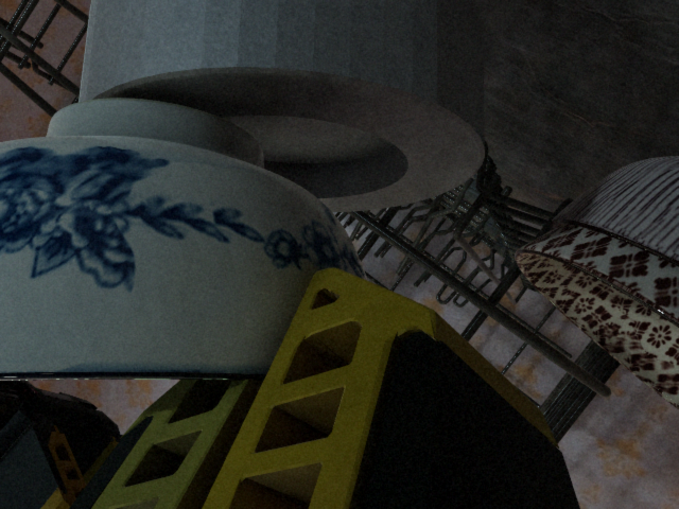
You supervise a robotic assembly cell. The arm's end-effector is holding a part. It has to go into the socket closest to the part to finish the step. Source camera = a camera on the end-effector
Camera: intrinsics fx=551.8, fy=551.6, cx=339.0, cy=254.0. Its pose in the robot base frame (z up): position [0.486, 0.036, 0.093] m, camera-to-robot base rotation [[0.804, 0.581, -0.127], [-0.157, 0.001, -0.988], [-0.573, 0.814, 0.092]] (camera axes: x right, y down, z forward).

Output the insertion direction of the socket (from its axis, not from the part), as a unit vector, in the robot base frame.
[-0.57, -0.18, -0.80]
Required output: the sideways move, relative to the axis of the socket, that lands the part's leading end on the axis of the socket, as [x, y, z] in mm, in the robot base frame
[22.5, -26.9, -10.0]
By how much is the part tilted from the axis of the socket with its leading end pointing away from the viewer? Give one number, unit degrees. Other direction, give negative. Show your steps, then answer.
Leading end at [162, 143]
50 mm back along its center line: [141, 350]
If it were straight, that would be at [143, 350]
The difference has a component of 0.7 px toward the viewer
At about 0.56 px/mm, that's 0.7 / 0.56 = 1.2 mm
Its rear end leans asin(1.2 / 50) = 1° that way, so its leading end points away from the viewer
Final answer: 1
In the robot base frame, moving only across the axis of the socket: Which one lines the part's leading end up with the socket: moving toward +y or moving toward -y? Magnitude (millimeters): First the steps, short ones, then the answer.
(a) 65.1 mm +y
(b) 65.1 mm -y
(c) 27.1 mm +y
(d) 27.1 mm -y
Move to the right ≈ 32.5 mm, along [0.80, -0.36, -0.48]
Move away from the viewer ≈ 16.7 mm, along [-0.20, -0.92, 0.34]
y: 32.5 × -0.36 + 16.7 × -0.92 = -27.1 mm
Final answer: d
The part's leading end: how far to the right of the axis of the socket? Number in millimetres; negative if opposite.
-32.5
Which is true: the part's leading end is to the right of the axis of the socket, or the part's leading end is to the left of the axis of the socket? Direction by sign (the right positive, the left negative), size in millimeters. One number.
-32.5
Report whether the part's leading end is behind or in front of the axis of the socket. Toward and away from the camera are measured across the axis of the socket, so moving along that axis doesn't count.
in front
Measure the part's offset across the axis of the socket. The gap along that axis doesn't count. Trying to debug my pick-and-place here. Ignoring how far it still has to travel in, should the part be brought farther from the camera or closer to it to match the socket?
Farther
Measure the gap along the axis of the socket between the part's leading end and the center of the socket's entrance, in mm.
3.1
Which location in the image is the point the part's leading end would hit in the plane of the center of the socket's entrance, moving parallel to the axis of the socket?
[163, 131]
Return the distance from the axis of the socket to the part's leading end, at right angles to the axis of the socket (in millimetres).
36.5
